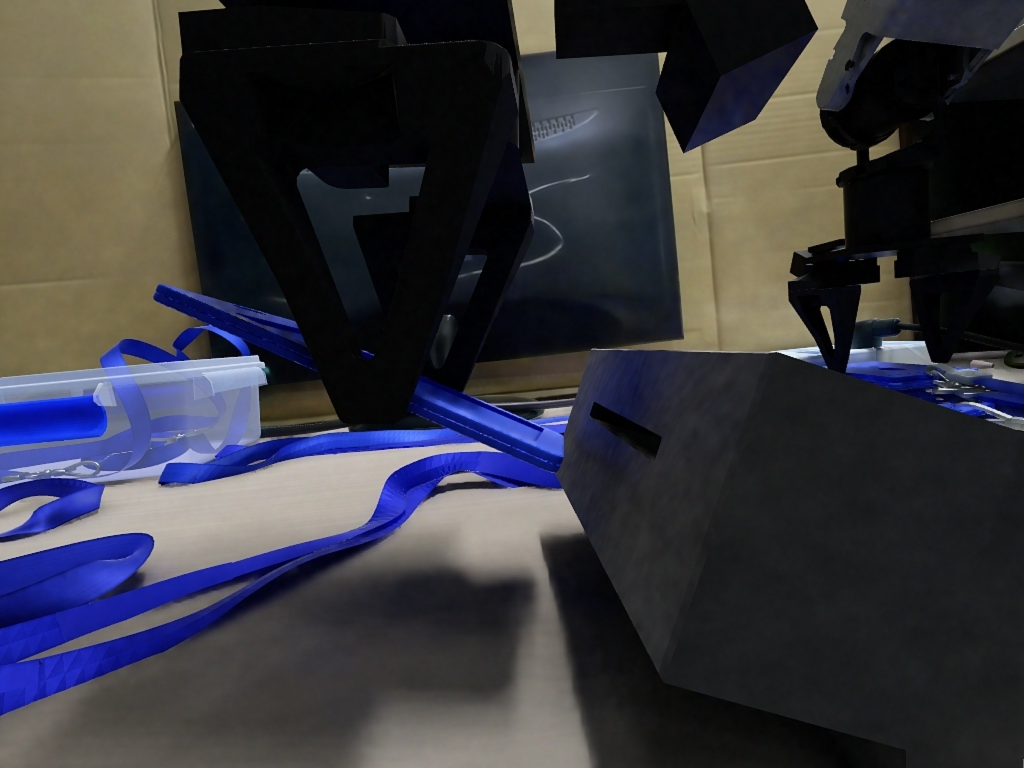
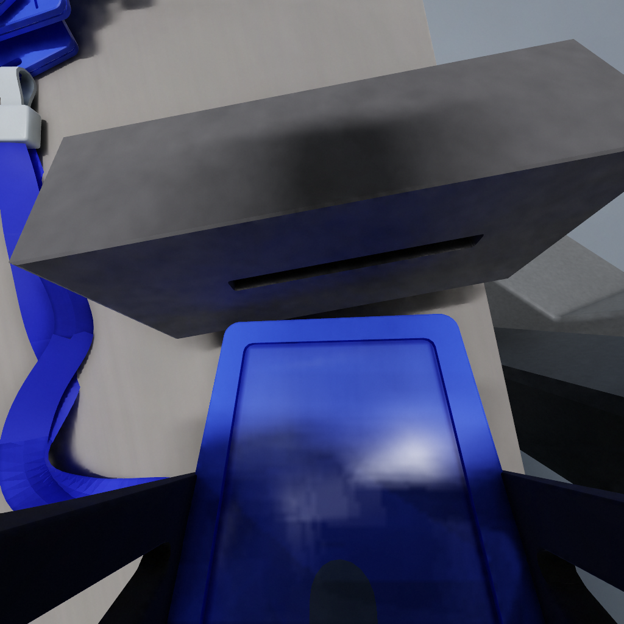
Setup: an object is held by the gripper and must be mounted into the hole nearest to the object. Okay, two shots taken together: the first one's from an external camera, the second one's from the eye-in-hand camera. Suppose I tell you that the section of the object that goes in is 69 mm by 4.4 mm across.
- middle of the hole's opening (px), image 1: (616, 424)
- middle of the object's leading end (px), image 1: (561, 451)
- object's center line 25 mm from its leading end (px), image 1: (483, 417)
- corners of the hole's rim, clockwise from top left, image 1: (593, 401), (662, 437), (653, 462), (589, 416)
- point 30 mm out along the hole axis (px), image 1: (512, 392)
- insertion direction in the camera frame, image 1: [0.95, 0.30, 0.06]
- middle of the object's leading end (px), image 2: (334, 320)
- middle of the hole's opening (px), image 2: (354, 263)
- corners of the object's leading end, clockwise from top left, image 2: (229, 321), (450, 312), (445, 319), (235, 327)
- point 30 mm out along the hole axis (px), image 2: (385, 372)
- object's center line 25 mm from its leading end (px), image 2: (336, 406)
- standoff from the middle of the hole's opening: 10.6 mm
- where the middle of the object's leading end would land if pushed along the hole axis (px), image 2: (327, 290)
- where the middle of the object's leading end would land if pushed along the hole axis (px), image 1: (596, 461)
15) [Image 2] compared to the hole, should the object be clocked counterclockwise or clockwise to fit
clockwise
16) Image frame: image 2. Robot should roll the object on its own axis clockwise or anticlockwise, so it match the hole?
clockwise
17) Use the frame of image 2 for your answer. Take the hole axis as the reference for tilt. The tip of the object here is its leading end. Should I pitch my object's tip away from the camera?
No.
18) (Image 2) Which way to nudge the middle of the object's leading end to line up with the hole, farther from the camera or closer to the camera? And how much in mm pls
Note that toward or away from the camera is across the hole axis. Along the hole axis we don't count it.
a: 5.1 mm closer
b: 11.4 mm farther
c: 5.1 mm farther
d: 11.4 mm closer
d
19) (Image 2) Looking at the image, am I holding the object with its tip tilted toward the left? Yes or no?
No
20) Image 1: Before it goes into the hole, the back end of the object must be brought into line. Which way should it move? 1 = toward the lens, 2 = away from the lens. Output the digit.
1
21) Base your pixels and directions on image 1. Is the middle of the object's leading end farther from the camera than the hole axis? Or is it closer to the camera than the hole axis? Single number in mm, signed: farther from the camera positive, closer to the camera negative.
9.2
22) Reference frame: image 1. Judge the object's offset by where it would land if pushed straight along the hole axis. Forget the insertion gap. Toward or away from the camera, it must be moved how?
Toward the camera
